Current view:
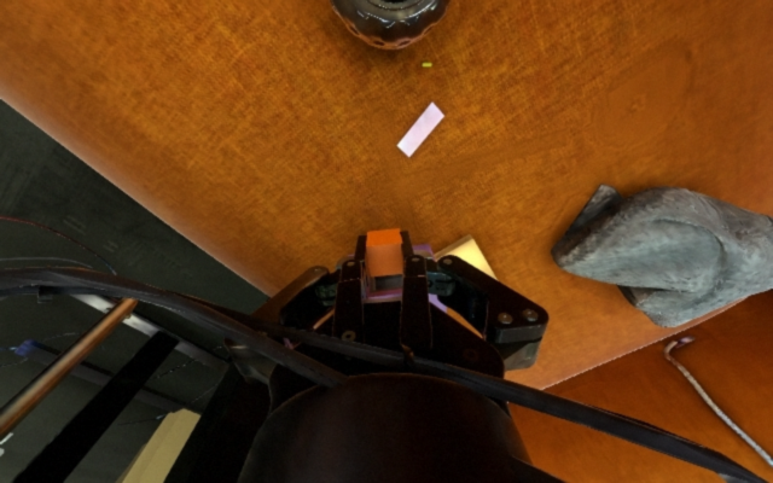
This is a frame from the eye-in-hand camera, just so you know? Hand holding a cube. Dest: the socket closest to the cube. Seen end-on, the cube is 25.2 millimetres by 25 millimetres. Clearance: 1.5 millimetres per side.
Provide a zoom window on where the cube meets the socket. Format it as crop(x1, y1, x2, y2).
crop(330, 190, 460, 320)
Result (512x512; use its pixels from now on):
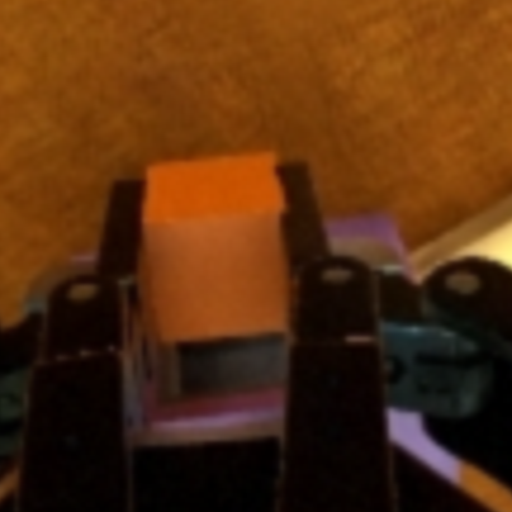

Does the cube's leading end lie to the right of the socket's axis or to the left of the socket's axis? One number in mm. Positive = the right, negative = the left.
-0.8

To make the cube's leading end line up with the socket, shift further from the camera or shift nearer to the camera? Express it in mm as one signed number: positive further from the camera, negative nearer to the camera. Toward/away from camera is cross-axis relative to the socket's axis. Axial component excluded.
4.1
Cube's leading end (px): (225, 301)
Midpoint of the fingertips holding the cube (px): (219, 217)
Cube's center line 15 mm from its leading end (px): (218, 233)
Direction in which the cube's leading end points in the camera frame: [0.10, 0.89, 0.44]
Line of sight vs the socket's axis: 50 degrees
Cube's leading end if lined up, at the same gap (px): (227, 288)
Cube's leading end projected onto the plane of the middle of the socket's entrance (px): (234, 352)
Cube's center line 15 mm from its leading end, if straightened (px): (215, 238)
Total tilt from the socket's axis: 6 degrees
